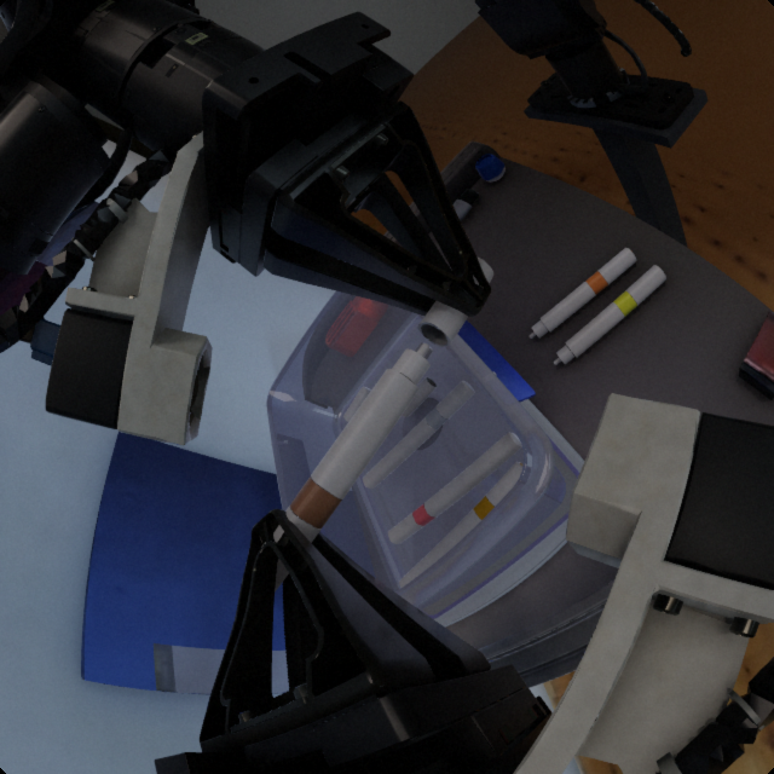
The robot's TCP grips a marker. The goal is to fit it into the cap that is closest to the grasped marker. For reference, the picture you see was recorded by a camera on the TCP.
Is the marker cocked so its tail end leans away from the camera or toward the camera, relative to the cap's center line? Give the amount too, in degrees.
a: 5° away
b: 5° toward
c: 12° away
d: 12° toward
a
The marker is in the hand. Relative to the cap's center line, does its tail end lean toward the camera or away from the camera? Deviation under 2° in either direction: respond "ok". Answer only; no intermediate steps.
Away
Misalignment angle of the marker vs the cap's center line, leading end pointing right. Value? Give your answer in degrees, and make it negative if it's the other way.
1
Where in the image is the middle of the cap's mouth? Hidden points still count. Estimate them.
(434, 334)
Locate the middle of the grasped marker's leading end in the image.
(427, 344)
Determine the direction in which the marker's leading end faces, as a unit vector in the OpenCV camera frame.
[0.57, -0.80, 0.18]
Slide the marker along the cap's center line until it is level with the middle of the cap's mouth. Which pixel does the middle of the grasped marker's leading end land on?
(433, 334)
